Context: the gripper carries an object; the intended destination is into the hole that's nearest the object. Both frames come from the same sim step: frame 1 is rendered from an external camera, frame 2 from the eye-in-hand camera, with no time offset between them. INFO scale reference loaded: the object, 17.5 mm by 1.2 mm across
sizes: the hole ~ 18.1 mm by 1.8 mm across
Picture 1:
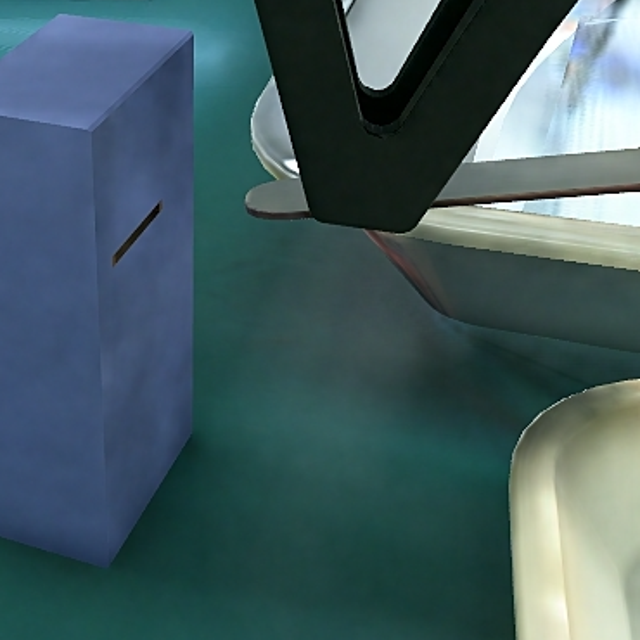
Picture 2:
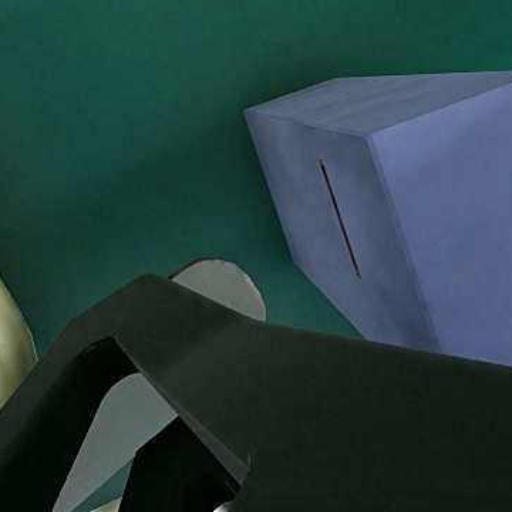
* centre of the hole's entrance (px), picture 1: (138, 232)
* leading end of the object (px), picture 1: (245, 201)
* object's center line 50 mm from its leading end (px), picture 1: (592, 172)
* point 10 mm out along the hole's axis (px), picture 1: (197, 243)
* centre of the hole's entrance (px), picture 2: (339, 218)
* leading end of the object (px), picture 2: (252, 282)
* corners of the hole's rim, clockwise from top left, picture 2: (320, 164), (323, 165), (359, 273), (355, 270)
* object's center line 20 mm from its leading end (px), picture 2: (140, 376)
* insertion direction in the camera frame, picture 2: [0.94, -0.33, 0.10]
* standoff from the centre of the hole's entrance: 17 mm
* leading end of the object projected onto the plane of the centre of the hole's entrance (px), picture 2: (361, 240)
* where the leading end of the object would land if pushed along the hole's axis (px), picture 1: (141, 183)
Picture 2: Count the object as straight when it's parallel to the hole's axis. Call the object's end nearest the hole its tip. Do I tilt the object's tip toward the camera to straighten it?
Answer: Yes.
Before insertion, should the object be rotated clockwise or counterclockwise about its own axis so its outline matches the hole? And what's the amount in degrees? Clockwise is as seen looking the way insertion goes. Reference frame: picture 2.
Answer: counterclockwise, 9 degrees
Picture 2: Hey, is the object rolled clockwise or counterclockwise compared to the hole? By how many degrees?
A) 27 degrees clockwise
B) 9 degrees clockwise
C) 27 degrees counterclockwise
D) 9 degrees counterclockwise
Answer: B
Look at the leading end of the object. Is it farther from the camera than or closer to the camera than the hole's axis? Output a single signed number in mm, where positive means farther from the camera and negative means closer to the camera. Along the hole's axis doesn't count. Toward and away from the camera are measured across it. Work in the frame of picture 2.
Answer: -7
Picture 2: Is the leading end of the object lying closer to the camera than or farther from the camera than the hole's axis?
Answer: closer
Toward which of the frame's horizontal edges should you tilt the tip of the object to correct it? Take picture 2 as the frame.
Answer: Toward the bottom edge
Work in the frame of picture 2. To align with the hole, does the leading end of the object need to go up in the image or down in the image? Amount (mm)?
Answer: up, 4 mm
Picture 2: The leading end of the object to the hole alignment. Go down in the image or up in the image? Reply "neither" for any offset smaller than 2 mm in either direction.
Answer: up
